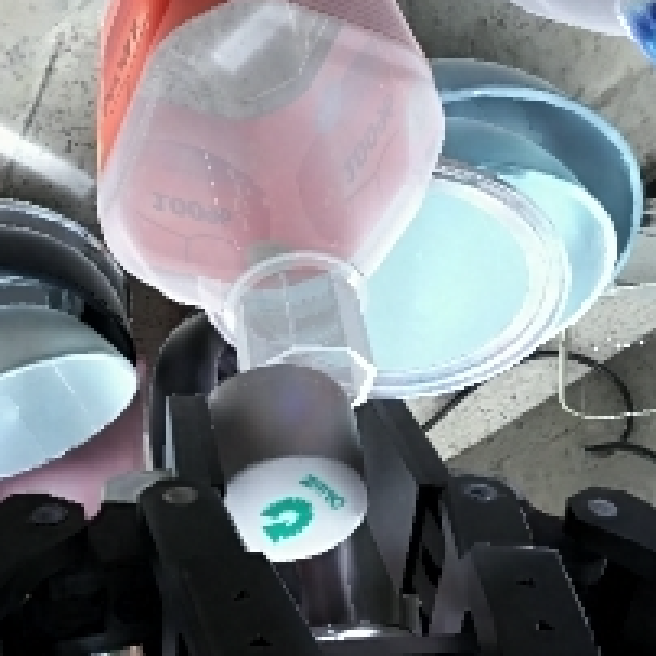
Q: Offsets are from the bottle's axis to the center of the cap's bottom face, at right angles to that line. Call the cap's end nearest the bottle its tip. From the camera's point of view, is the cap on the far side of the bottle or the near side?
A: The far side

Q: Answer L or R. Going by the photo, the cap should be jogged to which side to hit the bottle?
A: R

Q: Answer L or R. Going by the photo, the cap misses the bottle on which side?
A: L

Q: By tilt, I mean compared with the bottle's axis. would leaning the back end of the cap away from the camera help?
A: yes
